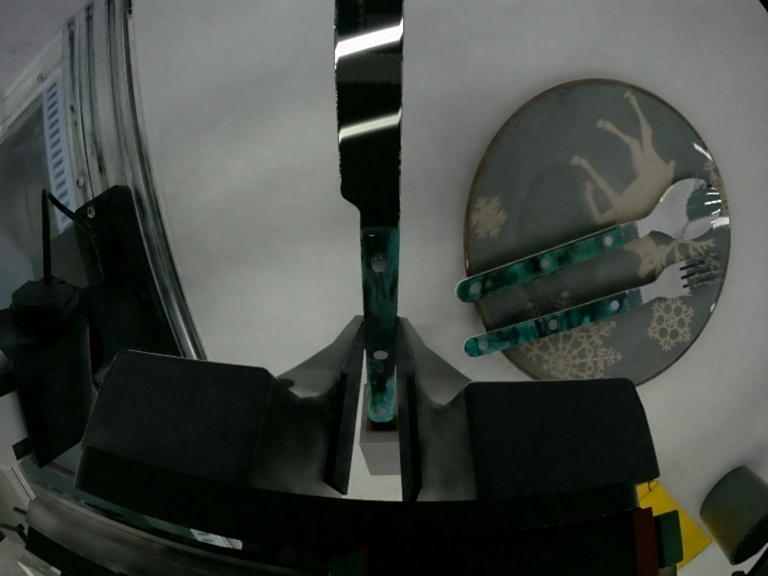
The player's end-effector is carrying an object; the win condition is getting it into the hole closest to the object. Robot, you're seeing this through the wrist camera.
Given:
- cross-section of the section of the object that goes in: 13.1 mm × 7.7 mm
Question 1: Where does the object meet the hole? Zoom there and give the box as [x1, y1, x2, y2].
[340, 350, 440, 450]
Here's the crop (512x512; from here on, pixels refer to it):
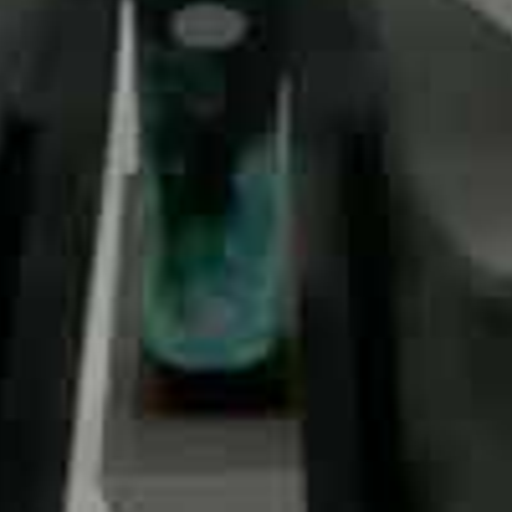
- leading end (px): (211, 341)
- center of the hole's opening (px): (220, 377)
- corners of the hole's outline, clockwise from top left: (154, 343), (289, 338), (289, 411), (150, 416)
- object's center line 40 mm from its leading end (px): (210, 125)
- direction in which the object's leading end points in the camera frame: [0.00, 0.75, 0.66]
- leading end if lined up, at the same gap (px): (214, 351)
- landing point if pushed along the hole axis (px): (217, 368)
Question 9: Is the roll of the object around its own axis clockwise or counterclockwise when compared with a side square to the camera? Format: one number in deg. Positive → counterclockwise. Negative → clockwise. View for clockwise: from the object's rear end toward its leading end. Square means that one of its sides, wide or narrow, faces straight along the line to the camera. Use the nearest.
-0.7
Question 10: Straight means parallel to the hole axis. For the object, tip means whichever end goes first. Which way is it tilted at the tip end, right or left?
left
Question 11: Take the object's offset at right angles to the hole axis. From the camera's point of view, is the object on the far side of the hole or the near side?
The far side
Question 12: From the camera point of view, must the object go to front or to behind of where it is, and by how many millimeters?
To front, 1.2 mm
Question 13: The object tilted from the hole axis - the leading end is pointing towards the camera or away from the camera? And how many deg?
away, 4.9°
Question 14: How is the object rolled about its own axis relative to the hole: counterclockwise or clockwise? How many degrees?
counterclockwise, 1.3°
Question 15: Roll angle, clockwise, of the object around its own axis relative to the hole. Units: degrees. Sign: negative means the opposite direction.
-1.3
